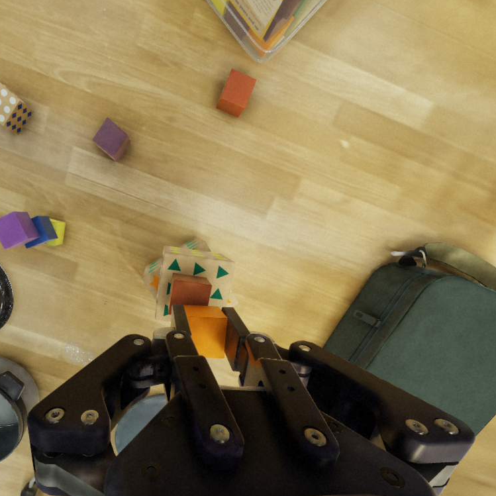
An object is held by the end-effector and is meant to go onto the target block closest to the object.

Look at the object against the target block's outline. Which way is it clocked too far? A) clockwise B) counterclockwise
B
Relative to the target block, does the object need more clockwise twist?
Yes.
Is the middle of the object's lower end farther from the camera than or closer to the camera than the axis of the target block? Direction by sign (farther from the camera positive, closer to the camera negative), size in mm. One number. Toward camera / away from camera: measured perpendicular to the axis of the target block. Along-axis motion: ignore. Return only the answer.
16
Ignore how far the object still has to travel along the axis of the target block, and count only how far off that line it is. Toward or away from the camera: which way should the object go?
Toward the camera
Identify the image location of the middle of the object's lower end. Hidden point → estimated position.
[198, 323]
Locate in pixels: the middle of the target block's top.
[189, 300]
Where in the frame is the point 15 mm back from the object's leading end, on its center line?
[202, 331]
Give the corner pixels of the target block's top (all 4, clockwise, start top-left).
[173, 279], [212, 285], [205, 320], [168, 314]
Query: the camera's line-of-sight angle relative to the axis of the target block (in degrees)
18
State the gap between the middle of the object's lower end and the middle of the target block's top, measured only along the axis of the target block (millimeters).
3
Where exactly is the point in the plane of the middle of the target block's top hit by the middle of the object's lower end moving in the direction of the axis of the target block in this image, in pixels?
[197, 321]
